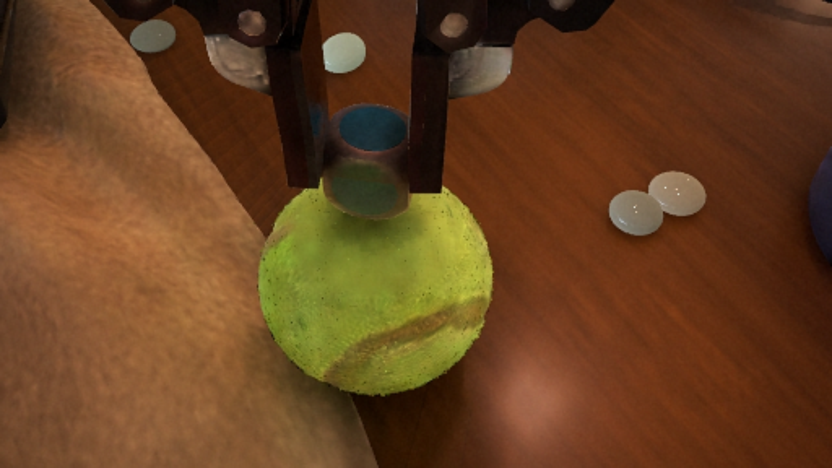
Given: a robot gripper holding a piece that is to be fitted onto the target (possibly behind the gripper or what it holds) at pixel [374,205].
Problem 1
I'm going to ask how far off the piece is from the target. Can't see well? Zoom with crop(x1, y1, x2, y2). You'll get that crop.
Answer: crop(290, 100, 460, 270)
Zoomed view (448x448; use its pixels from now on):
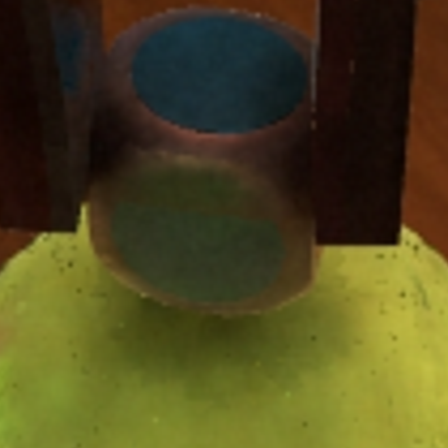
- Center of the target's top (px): (223, 278)
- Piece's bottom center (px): (216, 241)
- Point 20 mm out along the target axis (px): (219, 124)
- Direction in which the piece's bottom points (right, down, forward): [-0.01, 0.63, 0.78]

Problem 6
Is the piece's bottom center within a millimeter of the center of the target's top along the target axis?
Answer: No
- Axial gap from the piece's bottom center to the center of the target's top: 5 mm
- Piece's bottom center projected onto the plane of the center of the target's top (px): (217, 278)
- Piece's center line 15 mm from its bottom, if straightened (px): (213, 123)
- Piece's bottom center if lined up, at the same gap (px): (222, 240)
